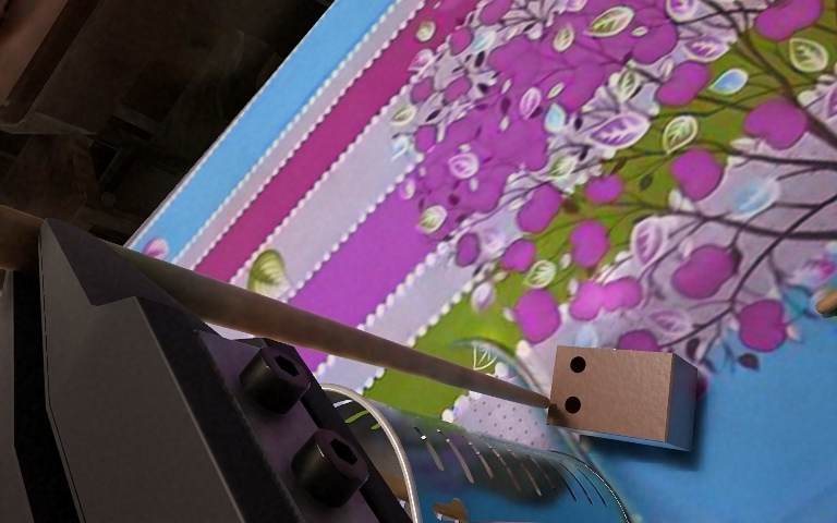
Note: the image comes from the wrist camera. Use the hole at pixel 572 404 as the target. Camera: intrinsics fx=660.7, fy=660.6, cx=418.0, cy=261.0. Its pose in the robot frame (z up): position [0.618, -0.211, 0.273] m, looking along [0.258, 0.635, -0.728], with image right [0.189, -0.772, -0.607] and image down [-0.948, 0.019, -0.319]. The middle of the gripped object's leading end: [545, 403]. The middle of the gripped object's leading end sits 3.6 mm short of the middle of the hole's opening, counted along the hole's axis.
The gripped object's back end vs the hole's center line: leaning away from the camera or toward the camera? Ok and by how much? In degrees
Toward, 11°
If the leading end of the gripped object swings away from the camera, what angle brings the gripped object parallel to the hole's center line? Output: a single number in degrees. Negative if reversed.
-11
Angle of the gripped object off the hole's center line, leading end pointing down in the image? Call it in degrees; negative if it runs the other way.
-1
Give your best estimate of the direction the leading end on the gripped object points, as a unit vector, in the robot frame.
[0.05, 0.19, -0.98]
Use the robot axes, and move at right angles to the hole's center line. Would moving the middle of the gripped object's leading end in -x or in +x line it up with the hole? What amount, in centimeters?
+x, 0.1 cm
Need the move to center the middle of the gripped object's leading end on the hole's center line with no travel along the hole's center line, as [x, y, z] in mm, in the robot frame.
[1.0, -9.8, 0.0]
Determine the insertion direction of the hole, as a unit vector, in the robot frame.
[0.00, 0.00, -1.00]
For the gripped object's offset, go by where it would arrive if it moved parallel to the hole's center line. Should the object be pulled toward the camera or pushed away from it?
pulled
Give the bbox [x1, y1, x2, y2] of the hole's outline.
[564, 396, 580, 413]
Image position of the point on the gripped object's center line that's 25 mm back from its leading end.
[525, 397]
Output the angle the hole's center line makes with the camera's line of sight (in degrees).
27°
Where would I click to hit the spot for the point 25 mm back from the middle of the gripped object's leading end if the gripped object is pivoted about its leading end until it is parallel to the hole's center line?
[514, 392]
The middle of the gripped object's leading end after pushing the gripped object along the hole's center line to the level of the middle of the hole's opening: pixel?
[550, 404]
